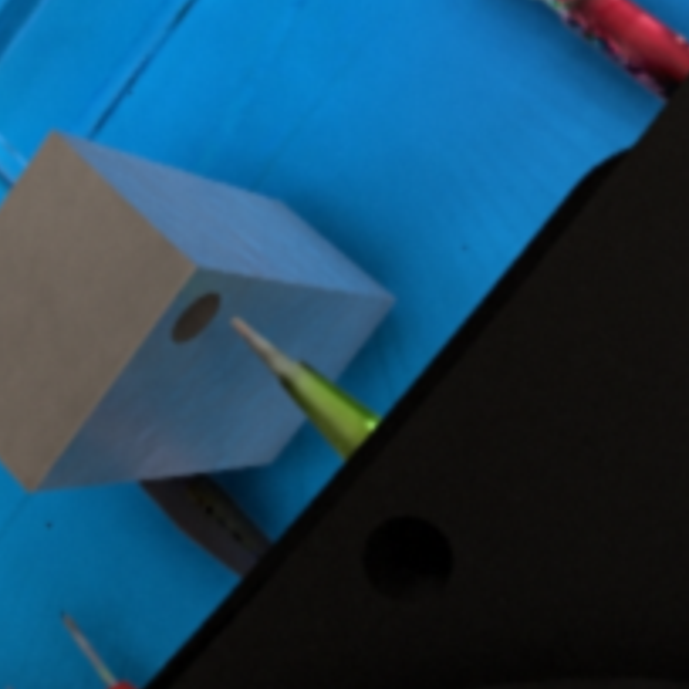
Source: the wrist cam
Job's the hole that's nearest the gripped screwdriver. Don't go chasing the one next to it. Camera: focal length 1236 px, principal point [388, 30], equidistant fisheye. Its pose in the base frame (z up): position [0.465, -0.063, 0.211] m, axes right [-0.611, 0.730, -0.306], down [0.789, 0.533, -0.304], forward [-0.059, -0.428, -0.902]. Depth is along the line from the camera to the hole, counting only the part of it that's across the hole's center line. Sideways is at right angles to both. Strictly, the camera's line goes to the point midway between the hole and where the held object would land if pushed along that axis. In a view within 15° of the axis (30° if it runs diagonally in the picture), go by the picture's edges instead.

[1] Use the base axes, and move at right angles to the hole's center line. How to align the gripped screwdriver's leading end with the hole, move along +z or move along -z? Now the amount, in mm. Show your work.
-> Move down in the image ≈ 3.2 mm, along [0.97, 0.00, 0.23]
Move farther from the camera ≈ -2.5 mm, along [0.23, 0.00, -0.97]
z: 3.2 × 0.23 + -2.5 × -0.97 = 3.2 mm
Answer: 3.2 mm +z

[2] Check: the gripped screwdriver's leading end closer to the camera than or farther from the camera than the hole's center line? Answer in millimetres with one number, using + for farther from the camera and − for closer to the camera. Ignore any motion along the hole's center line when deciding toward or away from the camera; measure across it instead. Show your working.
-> Leading end at [233, 319], hole at [196, 318]
Gap along the axis ≈ 3.0 mm
Pushed straight in, it lands at [218, 306]
Its miss has a component of 7.6 px farther from the camera
Scale that way ≈ 2.99 px/mm
Offset = 7.6 / 2.99 = 2.5 mm
Answer: 2.5

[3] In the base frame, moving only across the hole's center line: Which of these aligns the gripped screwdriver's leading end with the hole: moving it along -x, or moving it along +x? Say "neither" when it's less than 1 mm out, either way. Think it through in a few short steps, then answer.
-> Move down in the image ≈ 3.2 mm, along [0.97, 0.00, 0.23]
Move farther from the camera ≈ -2.5 mm, along [0.23, 0.00, -0.97]
x: 3.2 × 0.97 + -2.5 × 0.23 = 2.5 mm
Answer: +x

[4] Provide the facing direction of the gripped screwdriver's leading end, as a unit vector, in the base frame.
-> [-0.02, -1.00, 0.01]

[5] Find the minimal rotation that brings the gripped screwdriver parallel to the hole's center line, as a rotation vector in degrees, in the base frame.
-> [0, 0, 1]

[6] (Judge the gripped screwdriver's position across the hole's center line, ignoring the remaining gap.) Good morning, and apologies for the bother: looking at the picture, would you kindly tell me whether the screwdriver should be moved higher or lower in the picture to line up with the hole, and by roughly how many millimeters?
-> Lower, by 3.2 mm

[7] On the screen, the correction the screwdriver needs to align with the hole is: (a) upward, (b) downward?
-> (b) downward
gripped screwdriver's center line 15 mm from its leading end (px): [312, 393]
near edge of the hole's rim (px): [185, 308]
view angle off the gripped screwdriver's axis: 68 deg
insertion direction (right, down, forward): [-0.73, -0.53, 0.43]
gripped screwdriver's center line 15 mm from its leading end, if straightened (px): [313, 392]
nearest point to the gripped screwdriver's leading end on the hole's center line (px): [211, 332]
